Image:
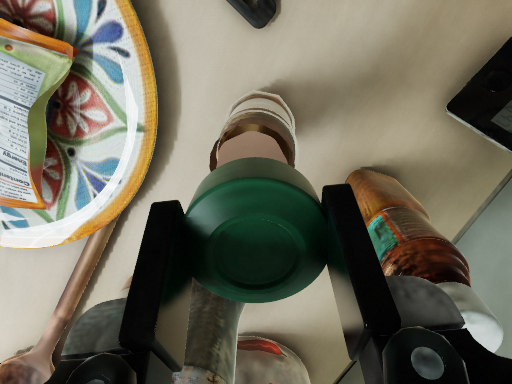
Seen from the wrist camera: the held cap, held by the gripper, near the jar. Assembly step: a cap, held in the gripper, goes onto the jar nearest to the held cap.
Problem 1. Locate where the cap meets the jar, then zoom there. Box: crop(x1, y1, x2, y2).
crop(160, 80, 360, 280)
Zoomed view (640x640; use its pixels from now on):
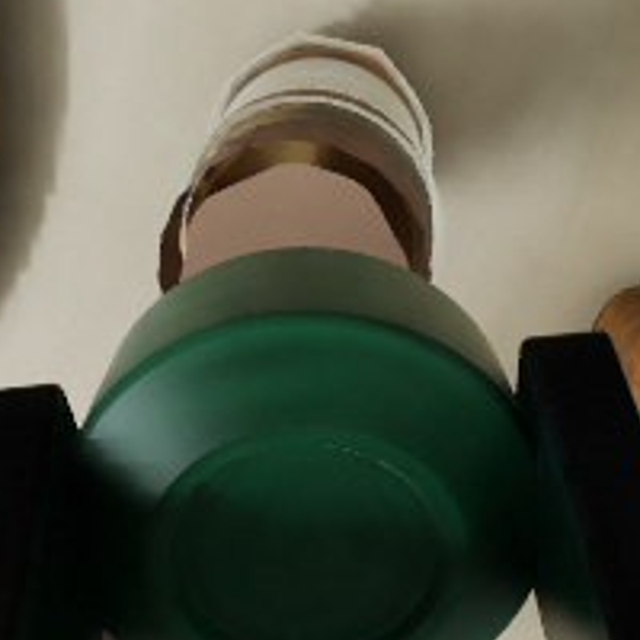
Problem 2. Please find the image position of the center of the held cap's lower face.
[305, 438]
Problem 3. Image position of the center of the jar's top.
[290, 278]
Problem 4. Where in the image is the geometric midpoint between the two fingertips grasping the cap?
[297, 421]
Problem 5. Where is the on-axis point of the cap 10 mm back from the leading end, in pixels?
[305, 497]
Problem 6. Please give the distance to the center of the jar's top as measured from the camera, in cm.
13.0 cm
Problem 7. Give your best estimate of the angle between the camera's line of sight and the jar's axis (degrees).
18 degrees
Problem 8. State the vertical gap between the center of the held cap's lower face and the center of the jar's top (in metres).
0.0357 m
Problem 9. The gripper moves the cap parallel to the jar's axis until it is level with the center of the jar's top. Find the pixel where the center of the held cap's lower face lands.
[319, 314]
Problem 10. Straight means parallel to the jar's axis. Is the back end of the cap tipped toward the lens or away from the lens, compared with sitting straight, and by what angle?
Away from the lens, 4°
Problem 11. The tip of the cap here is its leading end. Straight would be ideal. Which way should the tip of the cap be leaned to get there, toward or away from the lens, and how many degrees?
Away from the lens, 4°
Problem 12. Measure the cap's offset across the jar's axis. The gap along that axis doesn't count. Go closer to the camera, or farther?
Closer.
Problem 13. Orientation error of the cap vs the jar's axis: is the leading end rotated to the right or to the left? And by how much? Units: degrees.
Left, 4 degrees
